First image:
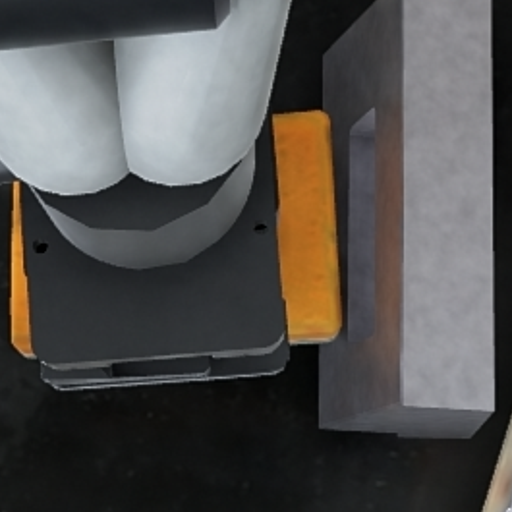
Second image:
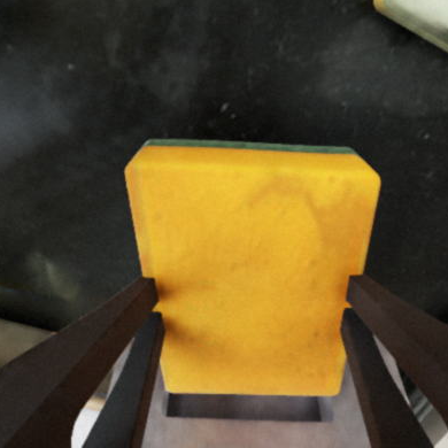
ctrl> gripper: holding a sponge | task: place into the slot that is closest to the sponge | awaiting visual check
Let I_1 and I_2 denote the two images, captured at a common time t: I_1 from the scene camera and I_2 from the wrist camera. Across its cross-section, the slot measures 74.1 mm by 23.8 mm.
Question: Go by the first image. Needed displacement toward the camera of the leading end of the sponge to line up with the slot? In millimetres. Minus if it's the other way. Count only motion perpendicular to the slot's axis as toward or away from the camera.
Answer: 4

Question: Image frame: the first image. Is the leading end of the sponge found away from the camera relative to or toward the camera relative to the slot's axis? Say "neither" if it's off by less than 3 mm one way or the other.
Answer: away

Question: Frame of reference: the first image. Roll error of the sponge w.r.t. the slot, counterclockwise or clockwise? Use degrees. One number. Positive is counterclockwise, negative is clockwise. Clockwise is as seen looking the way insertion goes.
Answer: -1

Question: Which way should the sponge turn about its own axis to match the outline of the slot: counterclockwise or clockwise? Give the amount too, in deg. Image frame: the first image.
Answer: 1 deg counterclockwise
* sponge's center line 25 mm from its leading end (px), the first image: (256,231)
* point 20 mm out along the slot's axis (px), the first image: (301,222)
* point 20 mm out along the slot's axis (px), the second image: (252,372)
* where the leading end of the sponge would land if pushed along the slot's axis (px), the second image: (249,374)
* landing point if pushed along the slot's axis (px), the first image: (356,228)

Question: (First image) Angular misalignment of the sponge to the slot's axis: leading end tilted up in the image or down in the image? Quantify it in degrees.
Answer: 8 deg up

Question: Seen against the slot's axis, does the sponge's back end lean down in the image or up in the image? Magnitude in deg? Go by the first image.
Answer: 8 deg down
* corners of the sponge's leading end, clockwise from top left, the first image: (329,110), (344,329), (339,339), (325,130)
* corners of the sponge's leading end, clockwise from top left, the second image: (176,345), (324,347), (337,398), (166,395)

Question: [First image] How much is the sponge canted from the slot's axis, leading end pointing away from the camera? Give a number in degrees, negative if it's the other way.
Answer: -14
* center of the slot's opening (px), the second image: (247,385)
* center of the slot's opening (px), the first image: (361,227)
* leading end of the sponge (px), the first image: (334,226)
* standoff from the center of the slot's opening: 7 mm
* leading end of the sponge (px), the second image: (250,369)
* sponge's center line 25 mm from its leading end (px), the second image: (251,332)
